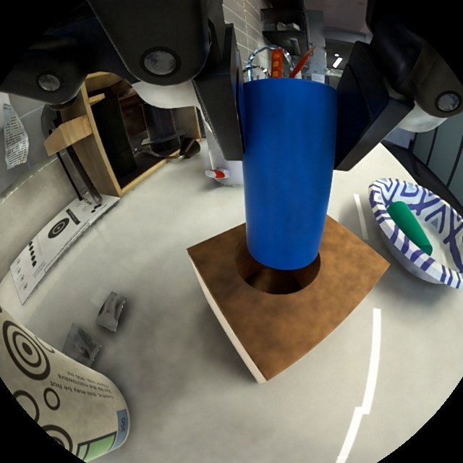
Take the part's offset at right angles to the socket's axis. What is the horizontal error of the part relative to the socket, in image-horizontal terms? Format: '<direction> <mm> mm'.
right 1.4 mm
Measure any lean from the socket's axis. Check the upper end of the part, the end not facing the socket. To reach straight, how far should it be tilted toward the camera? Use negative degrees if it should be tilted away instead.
9°
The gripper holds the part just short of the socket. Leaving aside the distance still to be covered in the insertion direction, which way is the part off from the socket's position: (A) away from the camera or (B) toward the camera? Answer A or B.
A
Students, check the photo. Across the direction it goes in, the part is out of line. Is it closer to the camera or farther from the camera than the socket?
Farther
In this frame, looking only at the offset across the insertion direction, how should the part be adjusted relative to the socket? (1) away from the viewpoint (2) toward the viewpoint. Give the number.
2
